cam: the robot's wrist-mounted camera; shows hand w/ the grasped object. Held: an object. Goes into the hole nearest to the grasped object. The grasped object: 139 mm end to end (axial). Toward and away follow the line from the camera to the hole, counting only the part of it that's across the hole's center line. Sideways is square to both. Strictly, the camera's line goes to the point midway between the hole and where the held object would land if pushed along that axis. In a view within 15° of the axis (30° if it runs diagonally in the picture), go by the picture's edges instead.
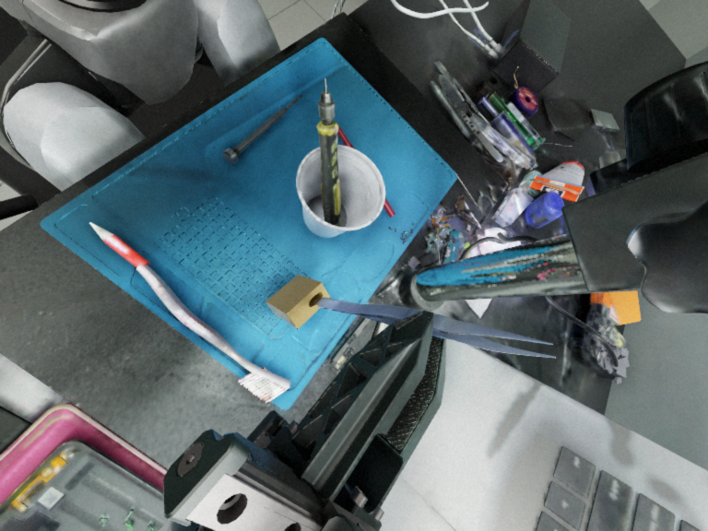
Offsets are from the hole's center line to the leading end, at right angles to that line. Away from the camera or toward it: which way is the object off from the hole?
toward
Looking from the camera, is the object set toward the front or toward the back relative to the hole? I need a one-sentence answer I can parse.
It is set toward the front.
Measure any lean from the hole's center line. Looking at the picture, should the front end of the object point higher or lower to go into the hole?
higher
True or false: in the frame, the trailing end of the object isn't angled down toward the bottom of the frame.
True
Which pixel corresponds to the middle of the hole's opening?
(315, 299)
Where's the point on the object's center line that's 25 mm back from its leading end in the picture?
(341, 306)
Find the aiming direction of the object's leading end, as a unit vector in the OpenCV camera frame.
[-0.67, -0.02, 0.74]
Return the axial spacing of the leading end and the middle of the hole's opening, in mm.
9.4
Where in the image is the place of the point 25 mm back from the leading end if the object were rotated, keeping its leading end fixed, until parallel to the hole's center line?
(340, 310)
